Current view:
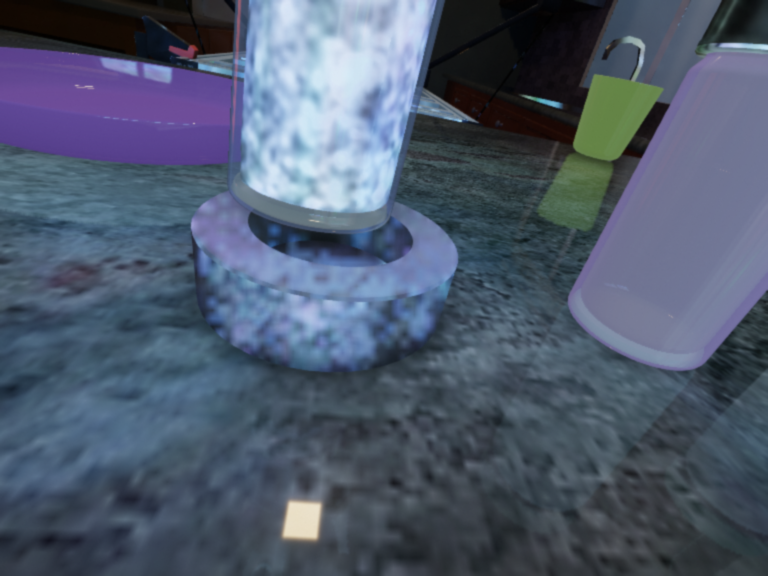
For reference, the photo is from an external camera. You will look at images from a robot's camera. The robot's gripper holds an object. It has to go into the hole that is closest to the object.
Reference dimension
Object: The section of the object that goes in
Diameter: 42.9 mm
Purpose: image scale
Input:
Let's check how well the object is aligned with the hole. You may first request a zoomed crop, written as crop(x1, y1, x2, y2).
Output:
crop(70, 0, 510, 440)
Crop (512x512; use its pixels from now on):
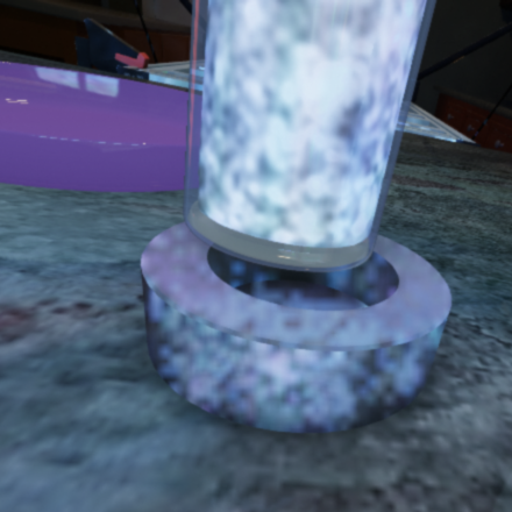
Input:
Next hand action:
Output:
Swing the object's back end 3 degrees left and 4 degrees closer to the camera, pivoting on its leading end. Shift the object 6.5 mm right and 1.7 mm closer to the camera. Then slide it straight in.
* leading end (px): (281, 239)
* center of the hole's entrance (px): (307, 262)
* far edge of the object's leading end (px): (285, 217)
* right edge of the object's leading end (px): (367, 256)
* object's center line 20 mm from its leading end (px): (295, 149)
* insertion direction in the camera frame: [-0.19, 0.83, 0.52]
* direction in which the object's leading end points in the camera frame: [-0.23, 0.86, 0.45]
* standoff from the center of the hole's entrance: 4.1 mm
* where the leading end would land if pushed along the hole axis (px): (279, 256)
